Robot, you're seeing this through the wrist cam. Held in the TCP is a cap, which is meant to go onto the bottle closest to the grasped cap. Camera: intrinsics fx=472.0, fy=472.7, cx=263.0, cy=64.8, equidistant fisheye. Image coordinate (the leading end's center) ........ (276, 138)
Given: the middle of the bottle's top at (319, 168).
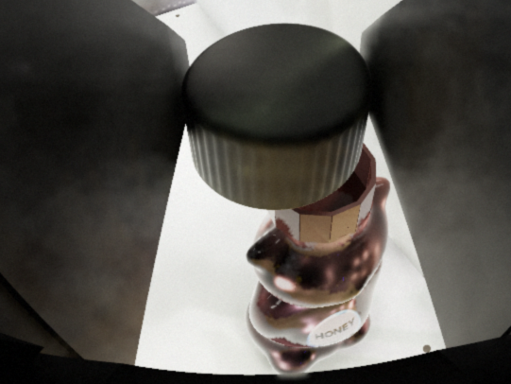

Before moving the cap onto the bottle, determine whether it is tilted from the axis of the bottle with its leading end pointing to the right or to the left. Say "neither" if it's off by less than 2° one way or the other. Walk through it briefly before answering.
Leading end at (276, 138)
20 mm back along its center line: (275, 71)
If it were straight, that would be at (272, 69)
The difference has a component of 2.3 px to the right
At about 5.16 px/mm, that's 2.3 / 5.16 = 0.4 mm
Its upper end leans asin(0.4 / 20) = 1° that way, so its leading end points to the left
Final answer: neither
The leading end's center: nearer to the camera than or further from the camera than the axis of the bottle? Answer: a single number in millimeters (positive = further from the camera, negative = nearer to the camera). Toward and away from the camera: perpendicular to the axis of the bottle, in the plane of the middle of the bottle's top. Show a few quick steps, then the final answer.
Leading end at (276, 138), bottle at (319, 168)
Gap along the axis ≈ 30.8 mm
Pushed straight on, it lands at (280, 212)
Its miss has a component of 45.0 px nearer to the camera
Scale that way ≈ 2.87 px/mm
Offset = 45.0 / 2.87 = 15.7 mm
Final answer: -15.7
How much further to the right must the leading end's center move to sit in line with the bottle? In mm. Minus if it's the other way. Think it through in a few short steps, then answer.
Leading end at (276, 138), bottle at (319, 168)
Gap along the axis ≈ 30.8 mm
Pushed straight on, it lands at (280, 212)
Its miss has a component of 38.8 px to the left
Scale that way ≈ 3.55 px/mm
Offset = 38.8 / 3.55 = 10.9 mm
Final answer: +10.9
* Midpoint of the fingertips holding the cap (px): (269, 55)
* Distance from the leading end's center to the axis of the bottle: 19.1 mm
